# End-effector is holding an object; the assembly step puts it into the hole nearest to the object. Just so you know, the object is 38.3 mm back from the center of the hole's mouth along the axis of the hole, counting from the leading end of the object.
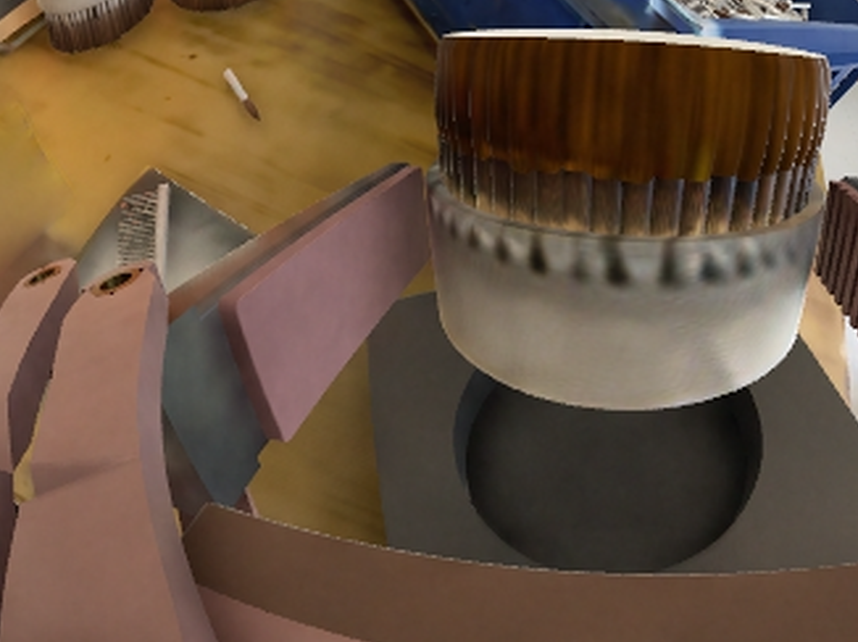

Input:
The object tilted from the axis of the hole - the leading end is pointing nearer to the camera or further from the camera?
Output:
Nearer

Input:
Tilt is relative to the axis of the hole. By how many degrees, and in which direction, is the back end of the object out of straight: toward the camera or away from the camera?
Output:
17°, away from the camera

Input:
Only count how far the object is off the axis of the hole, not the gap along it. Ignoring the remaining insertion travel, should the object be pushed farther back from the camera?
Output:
No.
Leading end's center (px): [619, 290]
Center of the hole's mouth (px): [609, 424]
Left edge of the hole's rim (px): [456, 408]
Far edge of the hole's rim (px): [618, 307]
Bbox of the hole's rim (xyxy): [453, 307, 762, 577]
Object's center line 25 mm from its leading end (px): [625, 186]
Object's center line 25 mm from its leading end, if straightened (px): [626, 203]
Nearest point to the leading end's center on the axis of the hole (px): [615, 338]
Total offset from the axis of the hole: 14 mm
